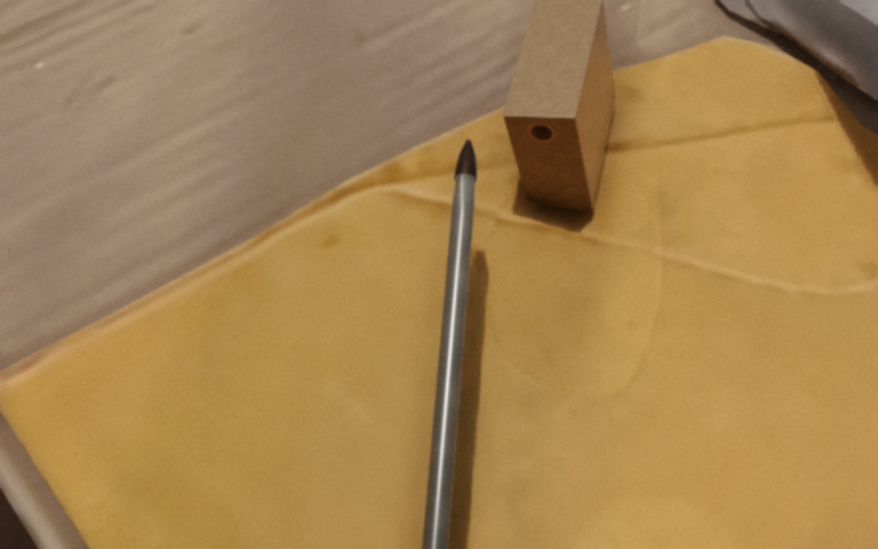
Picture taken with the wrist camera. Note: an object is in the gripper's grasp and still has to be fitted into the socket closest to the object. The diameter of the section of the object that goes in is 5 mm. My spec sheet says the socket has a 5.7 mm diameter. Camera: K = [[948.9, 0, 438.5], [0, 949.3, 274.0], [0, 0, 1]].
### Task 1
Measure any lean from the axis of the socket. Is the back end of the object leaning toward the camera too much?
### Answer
No
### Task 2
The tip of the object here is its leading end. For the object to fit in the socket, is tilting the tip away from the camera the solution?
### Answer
Yes
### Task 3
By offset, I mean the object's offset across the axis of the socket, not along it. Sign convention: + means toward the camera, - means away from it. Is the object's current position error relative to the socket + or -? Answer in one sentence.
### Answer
The error is +.
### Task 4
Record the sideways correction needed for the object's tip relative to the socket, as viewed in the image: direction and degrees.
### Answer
Right, 10°
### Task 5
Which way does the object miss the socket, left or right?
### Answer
left
